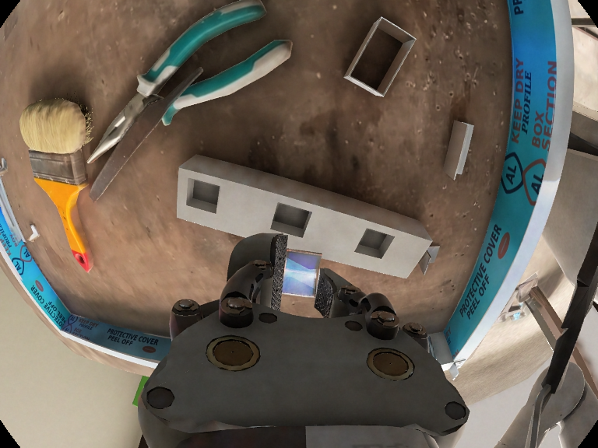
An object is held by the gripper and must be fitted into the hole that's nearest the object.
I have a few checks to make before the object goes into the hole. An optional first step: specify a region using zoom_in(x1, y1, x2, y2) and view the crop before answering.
zoom_in(240, 190, 380, 330)
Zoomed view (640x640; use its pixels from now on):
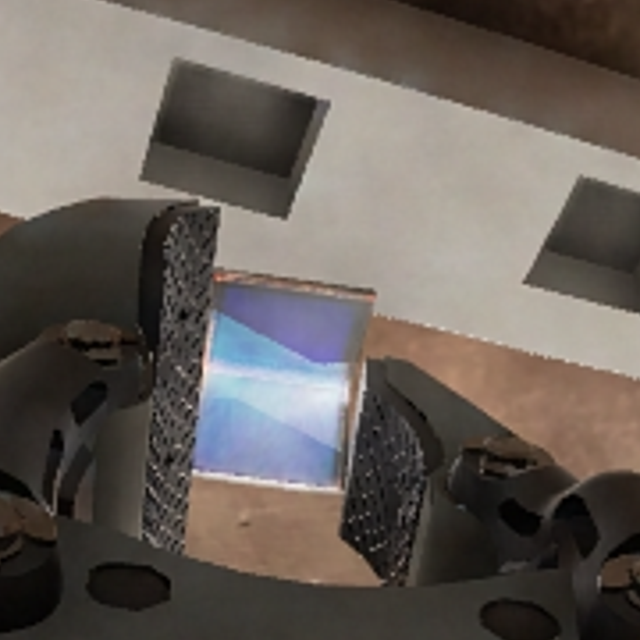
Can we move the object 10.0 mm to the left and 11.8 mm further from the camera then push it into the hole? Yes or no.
No. That move goes the wrong way. Tilt the object's tail end 3.9° nearer to the camera, pivoting on its leading end. Twist it 8.4° clockwise, as seen from its tail end. Move the object 10.0 mm to the left and 11.8 mm nearer to the camera. Then push it straight in.
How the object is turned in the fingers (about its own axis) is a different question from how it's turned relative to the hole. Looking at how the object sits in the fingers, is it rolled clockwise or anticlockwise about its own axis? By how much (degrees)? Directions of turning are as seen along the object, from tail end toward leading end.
clockwise, 1.7°
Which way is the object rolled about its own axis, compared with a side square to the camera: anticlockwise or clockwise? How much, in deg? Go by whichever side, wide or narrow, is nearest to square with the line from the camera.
clockwise, 5.6°
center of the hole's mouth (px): (232, 141)
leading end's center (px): (284, 331)
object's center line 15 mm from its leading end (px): (278, 415)
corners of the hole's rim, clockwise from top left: (173, 56), (331, 101), (286, 220), (138, 179)
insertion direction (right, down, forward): [0.05, -0.53, 0.85]
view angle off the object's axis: 44.8°
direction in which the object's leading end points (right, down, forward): [0.06, -0.58, 0.81]
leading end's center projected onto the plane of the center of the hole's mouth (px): (291, 212)
